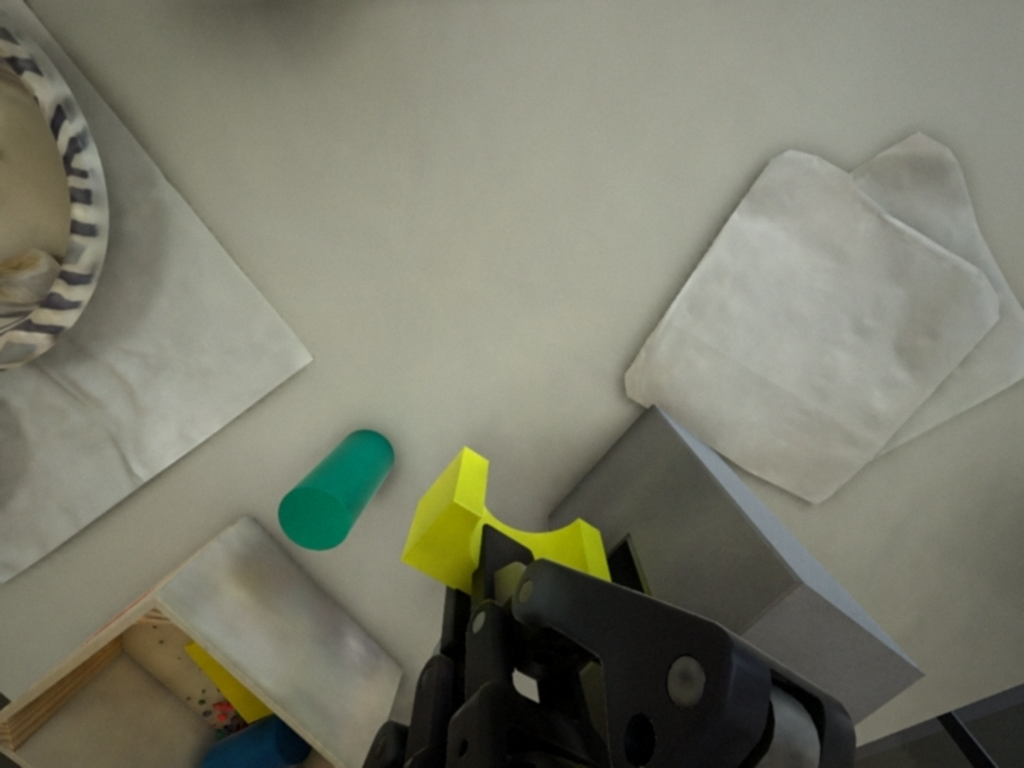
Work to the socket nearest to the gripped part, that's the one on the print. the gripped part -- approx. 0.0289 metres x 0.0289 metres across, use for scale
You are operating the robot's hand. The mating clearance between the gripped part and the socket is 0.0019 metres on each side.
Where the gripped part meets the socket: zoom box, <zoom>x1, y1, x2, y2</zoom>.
<zoom>410, 368, 810, 768</zoom>
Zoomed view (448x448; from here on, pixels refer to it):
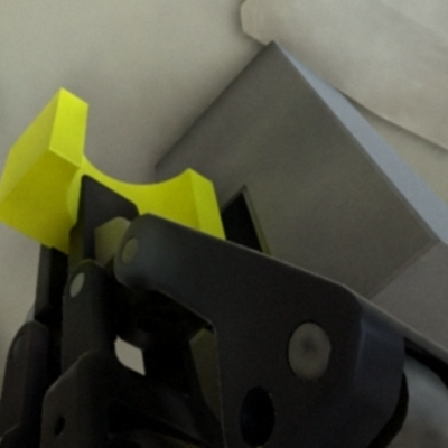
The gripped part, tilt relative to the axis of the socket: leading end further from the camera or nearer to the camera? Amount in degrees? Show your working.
If it were straight, the gripped part would be seen about 62° from end-on
It's seen about 57° from end-on
Its tail end leans 62 - 57 = 5° nearer to the camera, so its leading end points further from the camera
Answer: 5° further
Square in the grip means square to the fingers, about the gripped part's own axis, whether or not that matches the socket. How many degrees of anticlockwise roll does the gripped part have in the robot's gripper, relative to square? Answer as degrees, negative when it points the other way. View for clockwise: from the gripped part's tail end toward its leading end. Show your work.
Across its leading end, its midline runs from (159, 268) to (219, 214)
Square in the fingers, that would run from (160, 272) to (218, 210)
So it's rolled about 7° clockwise
Answer: -7
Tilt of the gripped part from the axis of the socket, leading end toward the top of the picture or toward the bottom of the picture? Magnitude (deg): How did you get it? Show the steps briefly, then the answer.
Leading end at (188, 242)
50 mm back along its center line: (57, 165)
If it were straight, that would be at (60, 153)
The difference has a component of 11.3 px toward the bottom of the picture
At about 3.53 px/mm, that's 11.3 / 3.53 = 3.2 mm
Its tail end leans asin(3.2 / 50) = 4° that way, so its leading end points toward the top of the picture
Answer: 4° up
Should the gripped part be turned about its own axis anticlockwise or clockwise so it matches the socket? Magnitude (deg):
5° anticlockwise
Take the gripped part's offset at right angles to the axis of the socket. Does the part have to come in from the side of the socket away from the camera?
Yes
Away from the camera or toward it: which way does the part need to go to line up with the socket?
toward
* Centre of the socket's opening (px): (217, 261)
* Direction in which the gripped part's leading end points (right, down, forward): [0.80, 0.55, 0.23]
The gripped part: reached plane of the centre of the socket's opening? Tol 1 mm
No
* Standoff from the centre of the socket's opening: 6.7 mm
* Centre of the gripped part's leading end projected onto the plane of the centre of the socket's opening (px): (205, 253)
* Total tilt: 6°
